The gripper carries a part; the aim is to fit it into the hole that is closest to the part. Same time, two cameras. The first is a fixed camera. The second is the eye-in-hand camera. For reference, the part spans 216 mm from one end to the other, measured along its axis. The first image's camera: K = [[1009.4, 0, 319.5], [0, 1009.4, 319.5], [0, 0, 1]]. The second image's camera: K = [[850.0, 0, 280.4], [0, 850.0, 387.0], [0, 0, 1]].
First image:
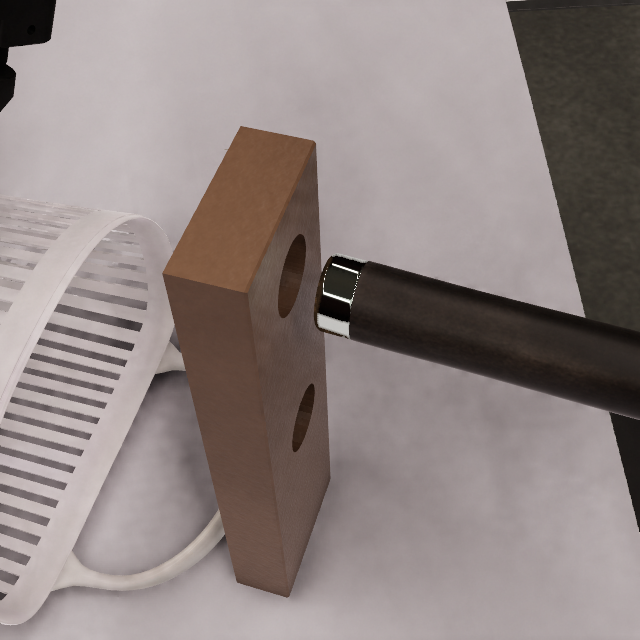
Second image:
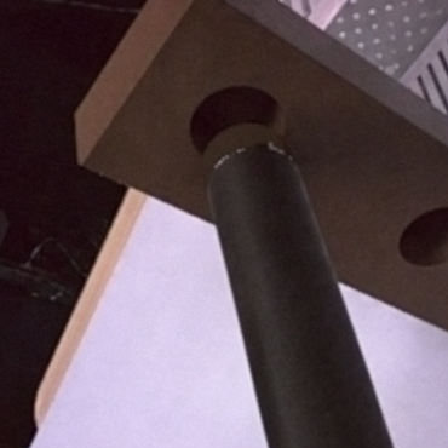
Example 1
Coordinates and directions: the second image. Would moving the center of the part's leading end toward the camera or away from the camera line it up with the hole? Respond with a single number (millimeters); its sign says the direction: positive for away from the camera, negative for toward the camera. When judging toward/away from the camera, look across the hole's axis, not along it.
-1.8

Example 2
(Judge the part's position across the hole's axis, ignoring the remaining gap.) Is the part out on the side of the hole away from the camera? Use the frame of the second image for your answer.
Yes

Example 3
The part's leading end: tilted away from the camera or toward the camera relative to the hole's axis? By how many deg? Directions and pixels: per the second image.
1 deg toward
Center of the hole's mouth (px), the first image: (292, 276)
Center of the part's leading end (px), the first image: (323, 290)
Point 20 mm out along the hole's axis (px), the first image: (374, 295)
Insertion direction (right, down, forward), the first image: [-0.95, -0.23, 0.21]
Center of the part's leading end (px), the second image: (245, 158)
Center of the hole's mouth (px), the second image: (237, 128)
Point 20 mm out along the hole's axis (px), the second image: (252, 189)
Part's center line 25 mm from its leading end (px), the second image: (267, 240)
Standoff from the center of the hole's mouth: 8.0 mm
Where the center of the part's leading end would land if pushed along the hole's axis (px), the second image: (240, 134)
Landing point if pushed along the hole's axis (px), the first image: (291, 283)

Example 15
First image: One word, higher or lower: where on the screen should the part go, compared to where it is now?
higher
